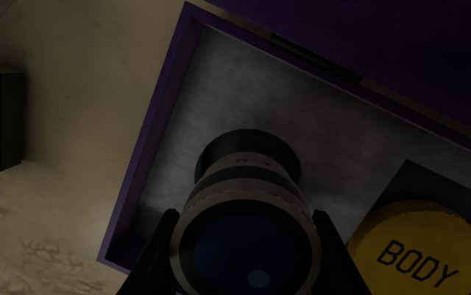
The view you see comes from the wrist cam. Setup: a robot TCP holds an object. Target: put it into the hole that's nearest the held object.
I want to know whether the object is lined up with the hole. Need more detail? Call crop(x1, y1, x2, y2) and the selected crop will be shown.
crop(160, 70, 380, 290)
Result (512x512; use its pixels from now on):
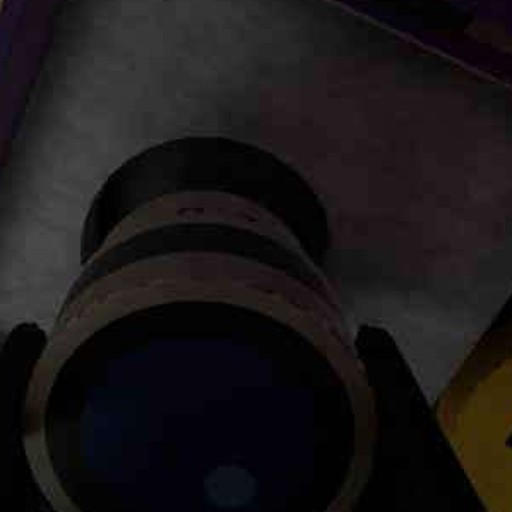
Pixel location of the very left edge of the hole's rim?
(80, 239)
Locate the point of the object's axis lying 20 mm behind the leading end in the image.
(199, 344)
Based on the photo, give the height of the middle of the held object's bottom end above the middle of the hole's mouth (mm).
5.1
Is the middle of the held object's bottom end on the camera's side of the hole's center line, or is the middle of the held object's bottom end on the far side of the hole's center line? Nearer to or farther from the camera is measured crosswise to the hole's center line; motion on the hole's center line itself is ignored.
far side
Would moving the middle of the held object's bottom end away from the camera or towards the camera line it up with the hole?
towards
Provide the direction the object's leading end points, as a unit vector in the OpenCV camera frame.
[0.05, -0.30, 0.95]
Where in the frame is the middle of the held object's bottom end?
(201, 294)
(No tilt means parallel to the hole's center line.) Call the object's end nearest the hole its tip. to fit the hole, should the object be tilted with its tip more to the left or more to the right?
right
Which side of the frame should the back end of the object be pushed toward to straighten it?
Left
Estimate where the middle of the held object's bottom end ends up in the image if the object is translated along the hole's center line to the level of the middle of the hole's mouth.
(202, 284)
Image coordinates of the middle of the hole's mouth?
(205, 261)
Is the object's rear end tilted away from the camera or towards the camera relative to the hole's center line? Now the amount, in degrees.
0.1° away
